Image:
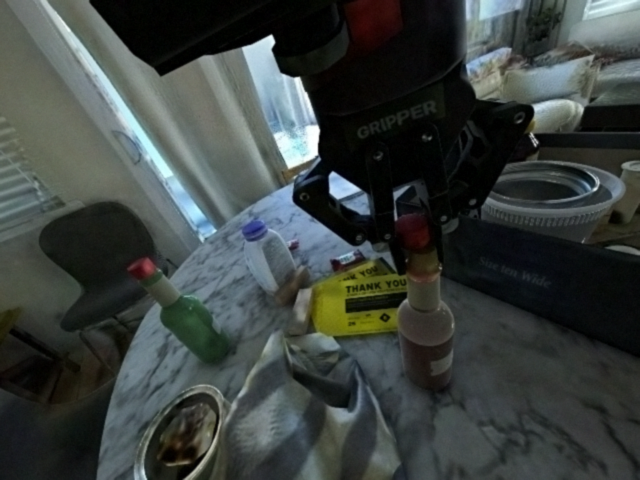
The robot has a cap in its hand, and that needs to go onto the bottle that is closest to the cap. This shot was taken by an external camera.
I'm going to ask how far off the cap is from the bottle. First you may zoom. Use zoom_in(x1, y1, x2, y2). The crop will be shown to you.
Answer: zoom_in(370, 180, 470, 280)
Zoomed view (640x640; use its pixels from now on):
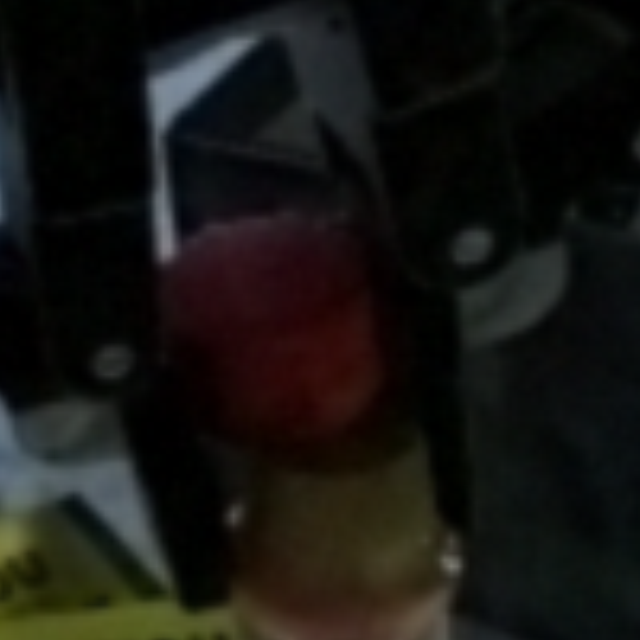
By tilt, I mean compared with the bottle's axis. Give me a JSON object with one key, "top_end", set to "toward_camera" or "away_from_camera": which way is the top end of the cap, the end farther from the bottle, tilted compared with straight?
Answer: {"top_end": "toward_camera"}
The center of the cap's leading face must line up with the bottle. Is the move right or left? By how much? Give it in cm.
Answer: right, 0.6 cm
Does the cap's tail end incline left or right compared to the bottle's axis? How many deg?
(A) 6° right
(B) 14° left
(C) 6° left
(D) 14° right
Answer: C
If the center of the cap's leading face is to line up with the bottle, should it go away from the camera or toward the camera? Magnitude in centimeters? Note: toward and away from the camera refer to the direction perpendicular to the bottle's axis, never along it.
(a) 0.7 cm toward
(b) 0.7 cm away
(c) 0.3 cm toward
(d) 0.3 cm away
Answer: a
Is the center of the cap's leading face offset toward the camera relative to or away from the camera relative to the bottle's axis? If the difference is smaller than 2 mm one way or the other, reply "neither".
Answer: away
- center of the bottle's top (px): x=331, y=424
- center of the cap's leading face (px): x=272, y=377
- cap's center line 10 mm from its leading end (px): x=258, y=311
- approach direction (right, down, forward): [0.26, 0.79, 0.55]
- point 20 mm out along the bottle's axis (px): x=327, y=275
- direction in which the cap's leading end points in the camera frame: [0.37, 0.74, 0.56]
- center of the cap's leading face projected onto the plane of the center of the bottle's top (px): x=273, y=389
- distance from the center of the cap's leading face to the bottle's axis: 0.9 cm
